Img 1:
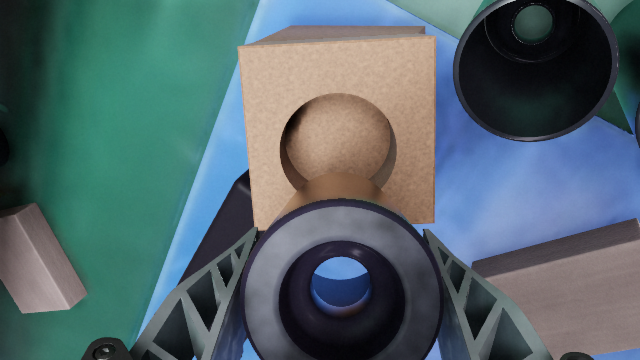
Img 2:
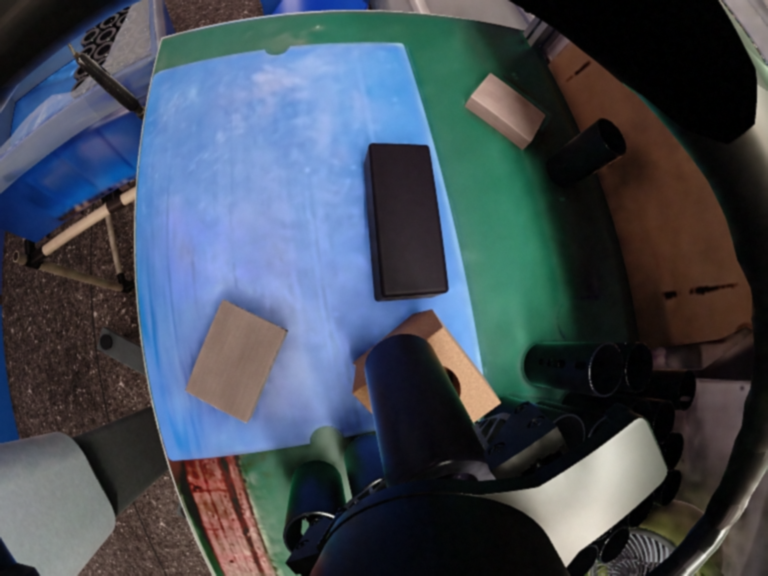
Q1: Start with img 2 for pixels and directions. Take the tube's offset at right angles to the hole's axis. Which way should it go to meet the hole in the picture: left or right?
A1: Right

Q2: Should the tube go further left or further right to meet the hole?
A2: right

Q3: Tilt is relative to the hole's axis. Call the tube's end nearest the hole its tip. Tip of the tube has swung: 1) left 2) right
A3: 1

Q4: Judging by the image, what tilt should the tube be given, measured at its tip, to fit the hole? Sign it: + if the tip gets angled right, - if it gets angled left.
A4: 5°

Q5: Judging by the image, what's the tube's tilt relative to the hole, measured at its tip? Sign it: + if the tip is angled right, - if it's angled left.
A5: -5°

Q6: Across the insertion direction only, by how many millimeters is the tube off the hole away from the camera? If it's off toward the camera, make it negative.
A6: -31.8 mm

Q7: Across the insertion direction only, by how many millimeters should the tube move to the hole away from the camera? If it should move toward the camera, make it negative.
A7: +31.8 mm

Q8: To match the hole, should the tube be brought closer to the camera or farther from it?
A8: Farther

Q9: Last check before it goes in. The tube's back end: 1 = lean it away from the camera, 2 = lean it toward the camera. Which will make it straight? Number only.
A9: 2

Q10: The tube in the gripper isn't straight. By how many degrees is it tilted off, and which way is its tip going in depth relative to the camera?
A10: 11°, tip toward the camera
